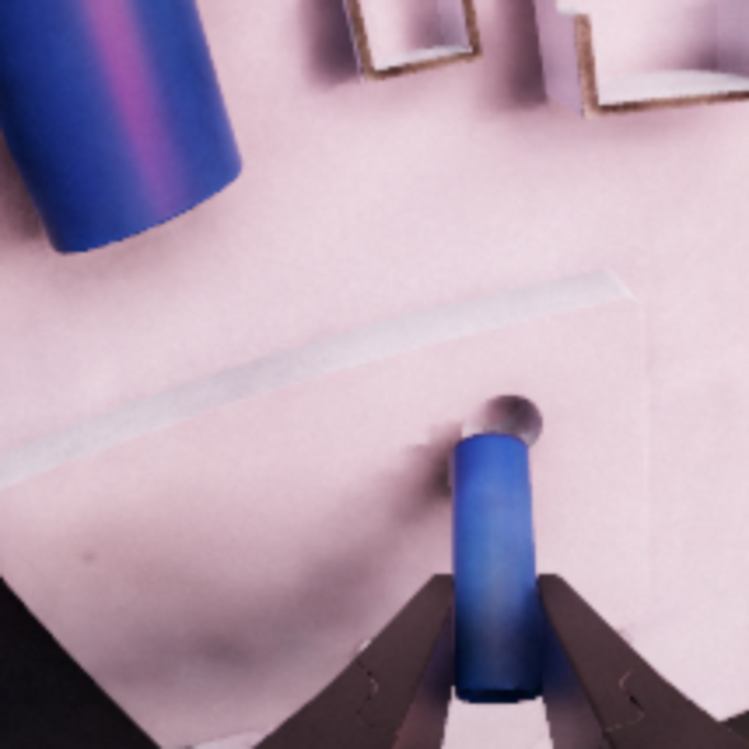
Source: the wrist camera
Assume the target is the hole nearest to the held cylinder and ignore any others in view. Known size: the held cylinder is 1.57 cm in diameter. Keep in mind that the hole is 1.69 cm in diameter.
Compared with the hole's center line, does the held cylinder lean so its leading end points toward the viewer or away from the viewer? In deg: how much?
18° toward
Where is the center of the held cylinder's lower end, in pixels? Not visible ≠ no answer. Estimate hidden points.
(490, 450)
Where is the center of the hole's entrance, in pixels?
(503, 429)
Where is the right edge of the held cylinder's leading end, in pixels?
(528, 445)
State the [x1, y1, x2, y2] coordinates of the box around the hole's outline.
[463, 395, 542, 461]
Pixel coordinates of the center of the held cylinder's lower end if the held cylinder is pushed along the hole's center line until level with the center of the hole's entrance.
(483, 433)
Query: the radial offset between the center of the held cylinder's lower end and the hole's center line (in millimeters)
4.1
